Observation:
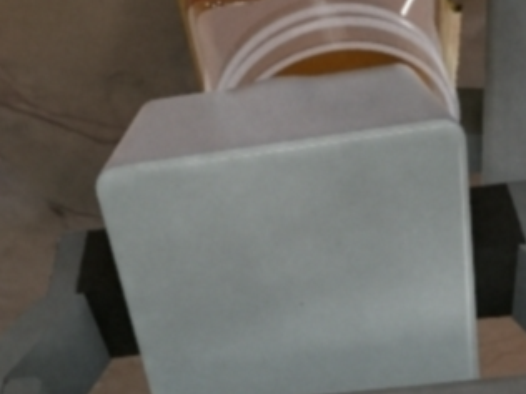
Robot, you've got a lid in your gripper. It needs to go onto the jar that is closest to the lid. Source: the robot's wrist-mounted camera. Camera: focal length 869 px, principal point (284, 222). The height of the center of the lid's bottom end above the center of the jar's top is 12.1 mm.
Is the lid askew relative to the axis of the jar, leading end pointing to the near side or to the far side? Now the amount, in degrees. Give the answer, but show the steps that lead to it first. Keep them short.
If it were straight, the lid would be seen about 42° from end-on
It's seen about 26° from end-on
Its back end leans 42 - 26 = 16° to the near side, so its leading end points to the far side
=> far side, 16°
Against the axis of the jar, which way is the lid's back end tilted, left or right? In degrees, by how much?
left, 2°
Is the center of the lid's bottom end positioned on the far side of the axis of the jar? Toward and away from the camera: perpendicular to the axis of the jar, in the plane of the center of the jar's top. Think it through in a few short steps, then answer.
Leading end at (294, 207), jar at (340, 147)
Gap along the axis ≈ 12.1 mm
Pushed straight on, it lands at (286, 167)
Its miss has a component of 7.3 px to the far side
Scale that way ≈ 3.82 px/mm
Offset = 7.3 / 3.82 = 1.9 mm
=> yes
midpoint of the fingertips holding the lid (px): (298, 226)
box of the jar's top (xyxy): [221, 44, 457, 234]
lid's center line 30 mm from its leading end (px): (300, 288)
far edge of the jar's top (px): (357, 231)
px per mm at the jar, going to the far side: 3.9
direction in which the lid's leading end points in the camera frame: [-0.03, -0.46, 0.89]
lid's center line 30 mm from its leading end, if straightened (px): (316, 326)
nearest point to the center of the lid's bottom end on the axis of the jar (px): (351, 186)
